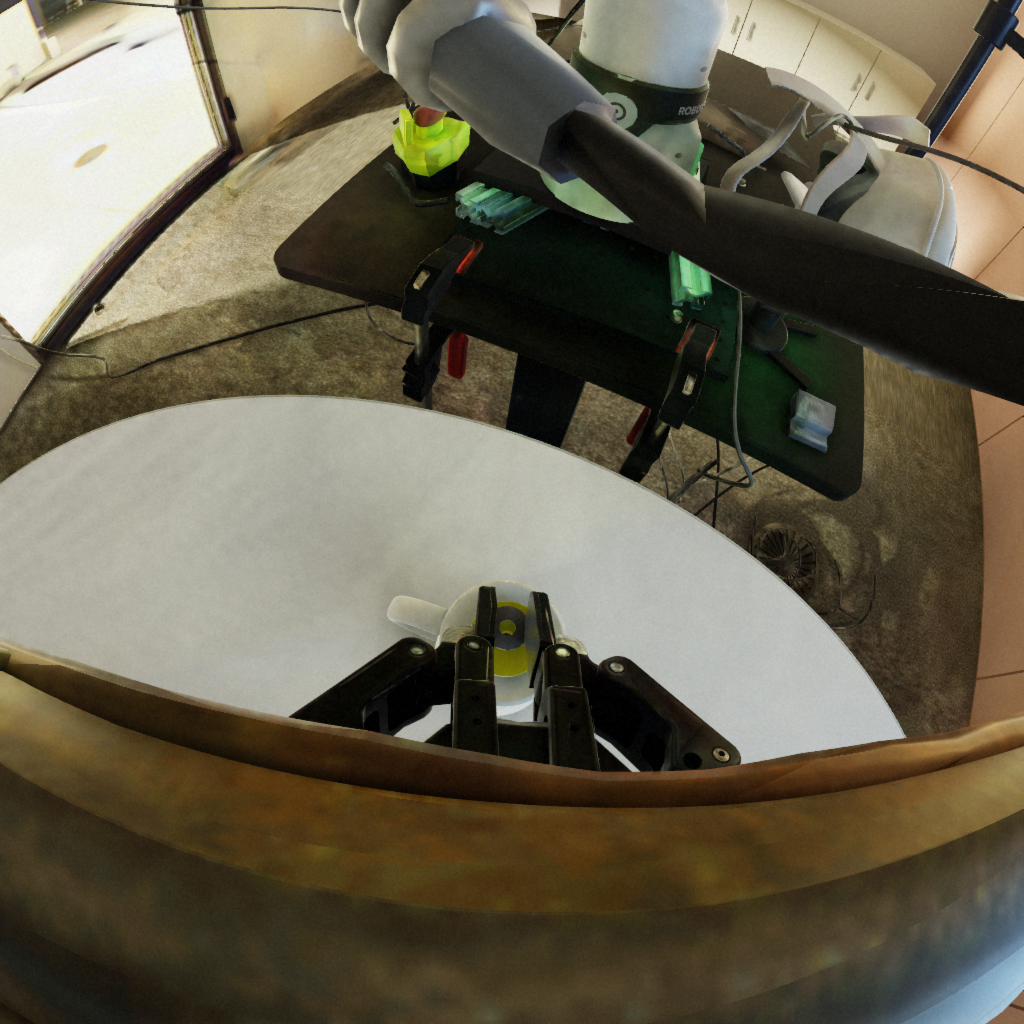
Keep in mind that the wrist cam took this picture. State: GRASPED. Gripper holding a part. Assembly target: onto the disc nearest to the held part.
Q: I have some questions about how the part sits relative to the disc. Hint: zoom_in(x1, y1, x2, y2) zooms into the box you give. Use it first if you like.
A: zoom_in(440, 540, 590, 690)
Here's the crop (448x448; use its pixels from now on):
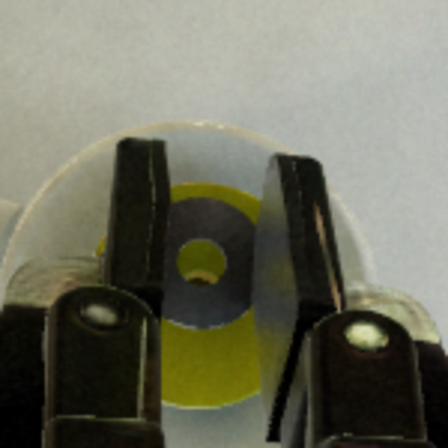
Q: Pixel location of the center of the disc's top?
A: [201, 293]
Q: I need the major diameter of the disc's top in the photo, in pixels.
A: 229
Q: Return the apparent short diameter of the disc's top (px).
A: 224
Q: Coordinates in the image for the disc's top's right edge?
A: [315, 294]
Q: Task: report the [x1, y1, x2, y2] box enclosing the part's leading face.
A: [134, 200, 265, 329]
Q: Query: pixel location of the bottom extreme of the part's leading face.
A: [200, 329]
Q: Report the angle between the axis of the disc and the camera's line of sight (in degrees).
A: 7
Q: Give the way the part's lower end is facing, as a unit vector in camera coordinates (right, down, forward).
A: [-0.12, 0.40, 0.91]
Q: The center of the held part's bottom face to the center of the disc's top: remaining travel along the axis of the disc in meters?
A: Unclear from nearly end-on: roughly 0.0190 to 0.0450 m. A look from the side would settle it.
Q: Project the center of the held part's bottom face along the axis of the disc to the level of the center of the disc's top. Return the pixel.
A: [189, 283]
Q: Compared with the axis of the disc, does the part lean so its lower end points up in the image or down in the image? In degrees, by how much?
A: Can't tell exactly from this view: somewhere between 10 degrees up and 36 degrees down. I'd look again from closer, or from another side.
